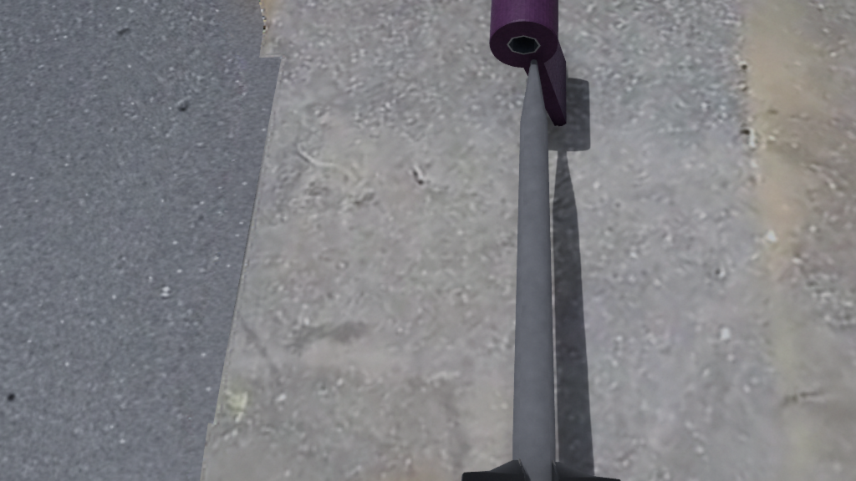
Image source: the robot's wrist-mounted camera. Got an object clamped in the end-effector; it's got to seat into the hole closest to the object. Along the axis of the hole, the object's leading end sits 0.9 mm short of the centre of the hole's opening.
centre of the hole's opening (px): [523, 45]
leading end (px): [533, 61]
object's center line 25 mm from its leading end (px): [533, 122]
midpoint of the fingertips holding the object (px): [533, 465]
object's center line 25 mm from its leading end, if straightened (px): [532, 125]
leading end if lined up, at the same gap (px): [523, 47]
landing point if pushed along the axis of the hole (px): [533, 59]
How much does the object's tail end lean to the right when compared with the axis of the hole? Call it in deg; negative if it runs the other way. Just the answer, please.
1
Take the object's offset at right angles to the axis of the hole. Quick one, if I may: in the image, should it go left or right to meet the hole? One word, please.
left
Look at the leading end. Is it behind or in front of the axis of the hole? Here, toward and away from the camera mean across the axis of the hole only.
behind
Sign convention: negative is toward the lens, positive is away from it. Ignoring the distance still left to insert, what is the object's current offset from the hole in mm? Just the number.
6.4
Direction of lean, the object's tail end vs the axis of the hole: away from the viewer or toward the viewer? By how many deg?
4° toward
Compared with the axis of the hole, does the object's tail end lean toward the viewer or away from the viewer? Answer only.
toward
